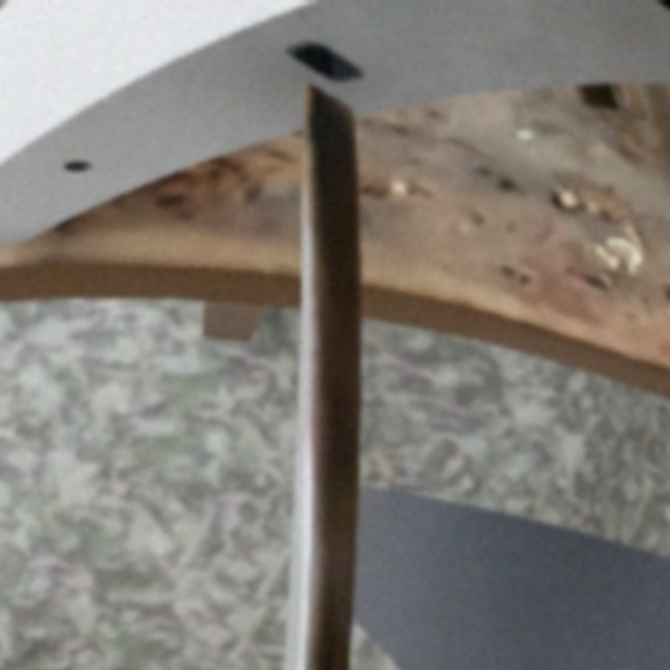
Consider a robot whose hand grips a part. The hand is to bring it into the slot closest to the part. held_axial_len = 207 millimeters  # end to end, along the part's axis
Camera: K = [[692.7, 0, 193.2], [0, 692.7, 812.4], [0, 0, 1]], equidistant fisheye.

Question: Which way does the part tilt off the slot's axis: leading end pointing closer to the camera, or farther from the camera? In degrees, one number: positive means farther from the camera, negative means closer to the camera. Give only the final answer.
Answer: 9
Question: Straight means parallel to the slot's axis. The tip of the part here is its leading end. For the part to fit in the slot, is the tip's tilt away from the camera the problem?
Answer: Yes
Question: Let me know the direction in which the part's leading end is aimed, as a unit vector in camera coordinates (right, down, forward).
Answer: [0.03, -0.94, -0.35]
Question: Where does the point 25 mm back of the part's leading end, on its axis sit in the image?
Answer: (332, 235)
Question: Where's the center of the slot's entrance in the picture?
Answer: (326, 62)
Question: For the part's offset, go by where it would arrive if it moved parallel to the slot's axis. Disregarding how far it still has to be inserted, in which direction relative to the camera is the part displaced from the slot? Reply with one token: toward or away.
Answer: toward
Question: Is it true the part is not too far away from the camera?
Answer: Yes
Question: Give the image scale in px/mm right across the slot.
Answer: 7.3
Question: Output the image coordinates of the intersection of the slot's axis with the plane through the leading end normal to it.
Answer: (327, 101)
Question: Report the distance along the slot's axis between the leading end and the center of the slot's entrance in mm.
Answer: 7.5 mm
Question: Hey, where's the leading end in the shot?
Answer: (329, 96)
